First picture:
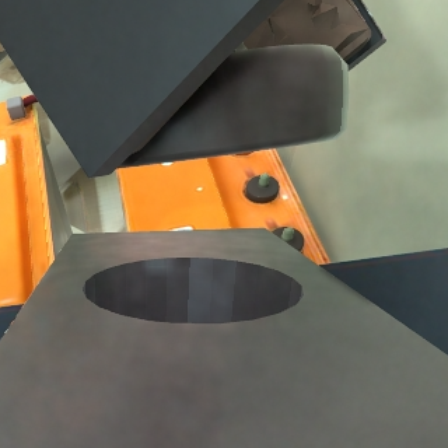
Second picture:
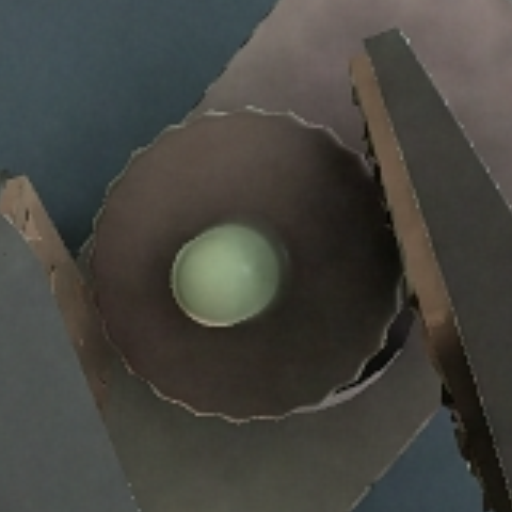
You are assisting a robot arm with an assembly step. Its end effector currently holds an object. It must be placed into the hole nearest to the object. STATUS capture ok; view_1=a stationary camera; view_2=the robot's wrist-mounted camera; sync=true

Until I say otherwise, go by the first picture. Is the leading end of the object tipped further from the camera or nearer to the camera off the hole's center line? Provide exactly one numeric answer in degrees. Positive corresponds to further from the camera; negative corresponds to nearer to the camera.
-1
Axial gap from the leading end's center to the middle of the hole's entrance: 20.8 mm
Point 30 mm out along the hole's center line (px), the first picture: (195,87)
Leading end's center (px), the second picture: (253,261)
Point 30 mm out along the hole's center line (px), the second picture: (239,287)
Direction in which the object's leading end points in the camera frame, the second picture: [0.18, 0.17, 0.97]
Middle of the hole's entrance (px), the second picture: (285,281)
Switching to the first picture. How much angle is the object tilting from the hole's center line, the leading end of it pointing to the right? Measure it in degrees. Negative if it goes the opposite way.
+5
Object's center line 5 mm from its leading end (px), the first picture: (207,118)
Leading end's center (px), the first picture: (208,155)
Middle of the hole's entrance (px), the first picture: (187,283)
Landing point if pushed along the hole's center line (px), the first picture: (201,286)
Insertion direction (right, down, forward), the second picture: [0.22, 0.24, 0.94]
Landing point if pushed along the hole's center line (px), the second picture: (282,260)
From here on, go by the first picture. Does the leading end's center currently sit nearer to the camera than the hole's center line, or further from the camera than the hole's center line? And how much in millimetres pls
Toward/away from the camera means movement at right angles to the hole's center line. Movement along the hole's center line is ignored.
Nearer, 1.7 mm
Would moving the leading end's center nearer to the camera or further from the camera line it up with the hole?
Further
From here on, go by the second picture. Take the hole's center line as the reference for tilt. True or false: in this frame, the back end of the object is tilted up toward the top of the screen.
False
